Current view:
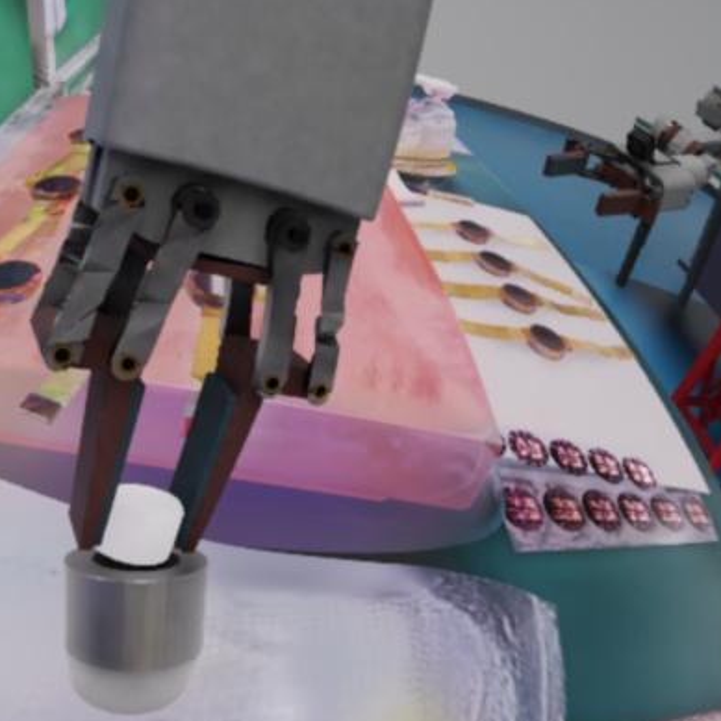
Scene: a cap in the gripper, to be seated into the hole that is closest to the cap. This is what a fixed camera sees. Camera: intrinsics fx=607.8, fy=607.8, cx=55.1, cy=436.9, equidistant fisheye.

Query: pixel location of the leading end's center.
(130, 545)
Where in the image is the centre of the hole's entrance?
(136, 558)
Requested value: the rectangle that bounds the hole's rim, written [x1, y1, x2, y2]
[92, 546, 180, 571]
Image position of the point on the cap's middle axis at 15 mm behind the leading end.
(139, 506)
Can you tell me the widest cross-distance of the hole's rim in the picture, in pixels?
88 px
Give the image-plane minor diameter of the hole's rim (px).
25 px
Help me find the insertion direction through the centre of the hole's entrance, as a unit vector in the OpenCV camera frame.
[0.01, 1.00, 0.09]
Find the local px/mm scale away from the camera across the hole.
0.8
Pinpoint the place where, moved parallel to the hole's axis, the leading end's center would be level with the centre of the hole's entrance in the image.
(130, 556)
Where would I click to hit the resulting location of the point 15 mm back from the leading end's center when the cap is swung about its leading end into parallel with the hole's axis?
(131, 503)
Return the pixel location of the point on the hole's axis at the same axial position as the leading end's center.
(136, 547)
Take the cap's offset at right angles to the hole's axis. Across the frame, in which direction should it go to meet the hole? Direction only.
right
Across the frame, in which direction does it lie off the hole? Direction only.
left
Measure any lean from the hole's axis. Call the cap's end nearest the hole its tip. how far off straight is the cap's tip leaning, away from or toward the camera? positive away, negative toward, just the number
+10°
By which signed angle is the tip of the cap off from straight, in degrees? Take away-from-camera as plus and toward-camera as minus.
+10°
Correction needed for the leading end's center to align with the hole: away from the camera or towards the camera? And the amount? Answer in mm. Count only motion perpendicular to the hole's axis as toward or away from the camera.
Hard to tell from this view: somewhere between 10.0 mm towards and 1.0 mm away. A closer look or another angle would help.
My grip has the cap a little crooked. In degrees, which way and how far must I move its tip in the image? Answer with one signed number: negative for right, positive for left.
-11°
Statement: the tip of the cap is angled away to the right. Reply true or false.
false
